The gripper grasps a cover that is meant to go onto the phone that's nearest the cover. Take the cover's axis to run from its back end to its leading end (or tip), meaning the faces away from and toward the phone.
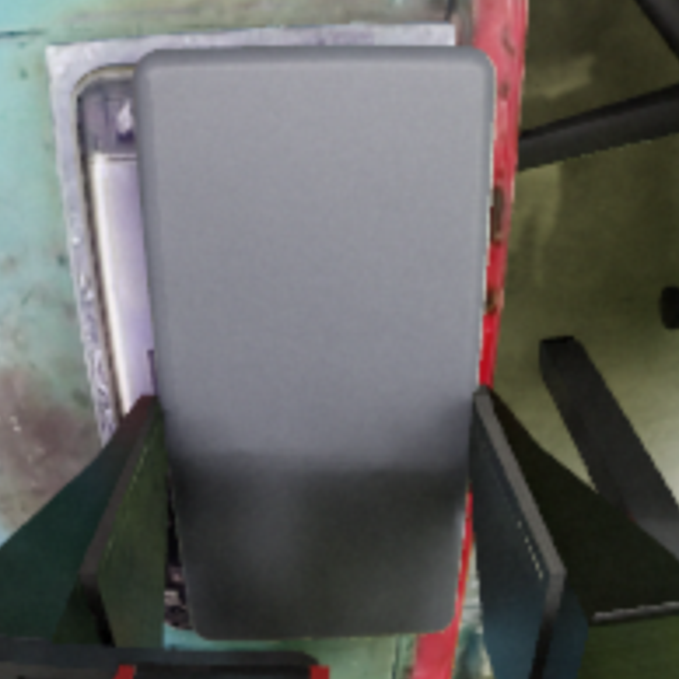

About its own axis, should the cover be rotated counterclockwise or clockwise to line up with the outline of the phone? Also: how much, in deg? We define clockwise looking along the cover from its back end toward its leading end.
1° counterclockwise

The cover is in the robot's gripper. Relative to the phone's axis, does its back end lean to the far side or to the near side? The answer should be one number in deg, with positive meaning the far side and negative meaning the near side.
-1

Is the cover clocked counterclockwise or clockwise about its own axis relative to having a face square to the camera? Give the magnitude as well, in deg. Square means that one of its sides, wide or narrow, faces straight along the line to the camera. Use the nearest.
1° clockwise

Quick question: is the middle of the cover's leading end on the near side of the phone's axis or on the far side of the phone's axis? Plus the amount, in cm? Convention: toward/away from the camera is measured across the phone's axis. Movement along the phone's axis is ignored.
0.9 cm to the far side

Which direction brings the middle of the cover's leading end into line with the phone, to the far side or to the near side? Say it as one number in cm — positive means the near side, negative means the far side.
0.9

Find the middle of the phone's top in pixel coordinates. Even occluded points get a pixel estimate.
[251, 346]

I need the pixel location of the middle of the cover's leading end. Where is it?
[319, 397]

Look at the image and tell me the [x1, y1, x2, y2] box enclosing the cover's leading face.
[131, 45, 496, 637]

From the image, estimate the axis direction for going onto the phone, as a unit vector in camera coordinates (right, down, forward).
[-0.03, -0.37, 0.93]

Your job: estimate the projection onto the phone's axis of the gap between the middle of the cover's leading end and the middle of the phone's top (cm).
0.6

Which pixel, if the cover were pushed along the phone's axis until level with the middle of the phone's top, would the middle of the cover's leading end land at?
[319, 384]
